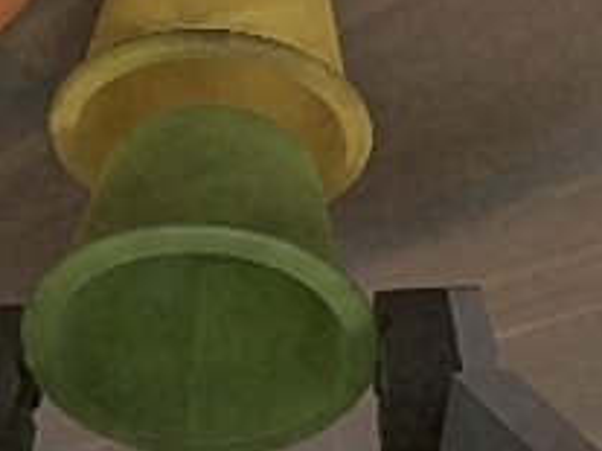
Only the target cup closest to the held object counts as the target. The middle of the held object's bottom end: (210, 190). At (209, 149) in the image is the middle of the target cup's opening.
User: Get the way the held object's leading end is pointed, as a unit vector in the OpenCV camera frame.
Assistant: [0.02, -0.70, 0.72]
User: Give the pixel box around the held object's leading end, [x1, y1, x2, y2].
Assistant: [101, 99, 319, 268]
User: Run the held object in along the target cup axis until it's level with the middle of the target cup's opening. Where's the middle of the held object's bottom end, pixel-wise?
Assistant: (213, 148)
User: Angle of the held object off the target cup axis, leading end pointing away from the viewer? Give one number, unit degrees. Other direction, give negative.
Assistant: 18
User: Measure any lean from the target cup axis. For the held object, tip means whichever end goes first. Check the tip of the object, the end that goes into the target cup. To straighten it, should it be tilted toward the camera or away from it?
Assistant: Toward the camera
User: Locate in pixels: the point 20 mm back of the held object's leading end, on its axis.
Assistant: (205, 274)
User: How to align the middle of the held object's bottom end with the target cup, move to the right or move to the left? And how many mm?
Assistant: left, 0.6 mm
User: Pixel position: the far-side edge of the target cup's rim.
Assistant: (204, 219)
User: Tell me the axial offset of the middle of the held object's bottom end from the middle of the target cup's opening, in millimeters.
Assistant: 8.5 mm
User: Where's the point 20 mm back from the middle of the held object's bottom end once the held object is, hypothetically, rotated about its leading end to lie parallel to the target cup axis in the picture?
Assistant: (203, 297)
